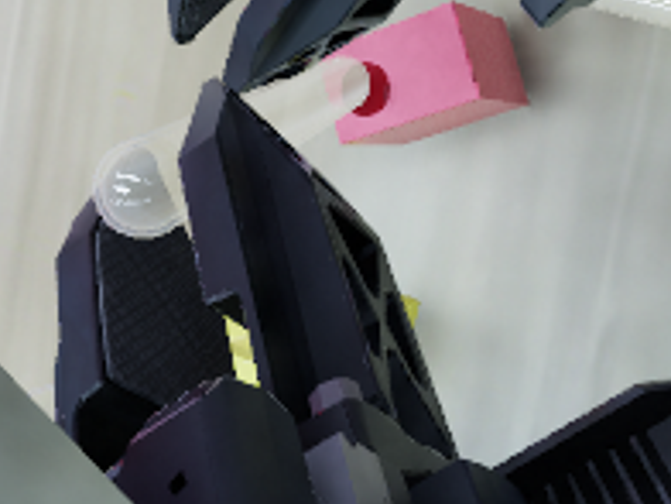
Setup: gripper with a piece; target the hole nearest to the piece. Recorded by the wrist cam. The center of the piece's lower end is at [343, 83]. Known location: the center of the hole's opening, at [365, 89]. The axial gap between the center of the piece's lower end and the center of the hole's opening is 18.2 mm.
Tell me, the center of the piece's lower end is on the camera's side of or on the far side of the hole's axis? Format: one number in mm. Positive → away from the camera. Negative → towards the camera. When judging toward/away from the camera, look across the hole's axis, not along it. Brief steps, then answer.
Leading end at [343, 83], hole at [365, 89]
Gap along the axis ≈ 18.2 mm
Pushed straight in, it lands at [372, 86]
Its miss has a component of 6.8 px towards the camera
Scale that way ≈ 3.04 px/mm
Offset = 6.8 / 3.04 = 2.2 mm
So: -2.2
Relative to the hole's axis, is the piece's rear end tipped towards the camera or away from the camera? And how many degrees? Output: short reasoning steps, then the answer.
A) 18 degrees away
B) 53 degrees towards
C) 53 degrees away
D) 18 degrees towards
Leading end at [343, 83]
50 mm back along its center line: [302, 105]
If it were straight, that would be at [243, 71]
The difference has a component of 55.9 px towards the camera
At about 3.68 px/mm, that's 55.9 / 3.68 = 15.2 mm
Its rear end leans asin(15.2 / 50) = 18° that way, so its leading end points away from the camera
So: D
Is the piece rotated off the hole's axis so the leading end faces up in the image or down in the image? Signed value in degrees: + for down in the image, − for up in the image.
-7
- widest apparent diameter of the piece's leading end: 54 px
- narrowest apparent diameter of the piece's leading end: 52 px
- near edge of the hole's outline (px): [390, 92]
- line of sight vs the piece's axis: 12 degrees
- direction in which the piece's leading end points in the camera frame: [0.21, -0.14, 0.97]
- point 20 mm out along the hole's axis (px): [333, 85]
